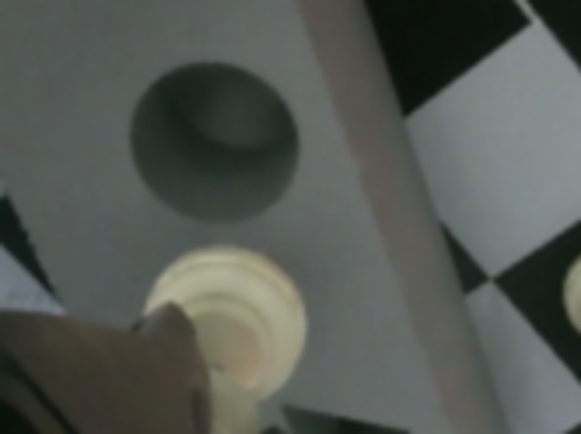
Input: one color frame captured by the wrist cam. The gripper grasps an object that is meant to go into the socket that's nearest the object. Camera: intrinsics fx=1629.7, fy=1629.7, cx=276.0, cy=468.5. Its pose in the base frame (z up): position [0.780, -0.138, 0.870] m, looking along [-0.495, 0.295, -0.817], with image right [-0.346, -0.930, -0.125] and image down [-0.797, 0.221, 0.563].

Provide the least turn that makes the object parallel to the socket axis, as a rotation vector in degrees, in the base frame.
[-3, -4, 0]
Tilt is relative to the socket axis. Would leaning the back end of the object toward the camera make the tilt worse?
Yes
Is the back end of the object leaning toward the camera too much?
Yes
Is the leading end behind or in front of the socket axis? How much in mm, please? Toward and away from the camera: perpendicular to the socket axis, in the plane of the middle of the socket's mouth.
Behind, 7.2 mm
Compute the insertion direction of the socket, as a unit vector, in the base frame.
[0.00, 0.00, -1.00]
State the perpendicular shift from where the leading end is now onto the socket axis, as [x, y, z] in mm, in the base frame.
[11.2, 2.4, 0.0]
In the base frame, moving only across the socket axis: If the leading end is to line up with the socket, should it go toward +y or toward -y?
+y
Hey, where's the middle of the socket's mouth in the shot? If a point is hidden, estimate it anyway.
[214, 145]
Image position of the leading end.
[227, 319]
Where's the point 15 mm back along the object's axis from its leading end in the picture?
[210, 373]
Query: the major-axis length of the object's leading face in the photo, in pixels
160 px
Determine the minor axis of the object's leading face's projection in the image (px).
143 px
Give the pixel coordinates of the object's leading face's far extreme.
[203, 385]
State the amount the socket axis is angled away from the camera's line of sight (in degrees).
25.1°
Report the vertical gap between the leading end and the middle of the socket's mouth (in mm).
30.4 mm
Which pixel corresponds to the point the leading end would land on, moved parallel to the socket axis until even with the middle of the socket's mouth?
[259, 212]
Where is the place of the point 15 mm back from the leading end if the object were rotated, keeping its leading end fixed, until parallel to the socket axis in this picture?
[207, 382]
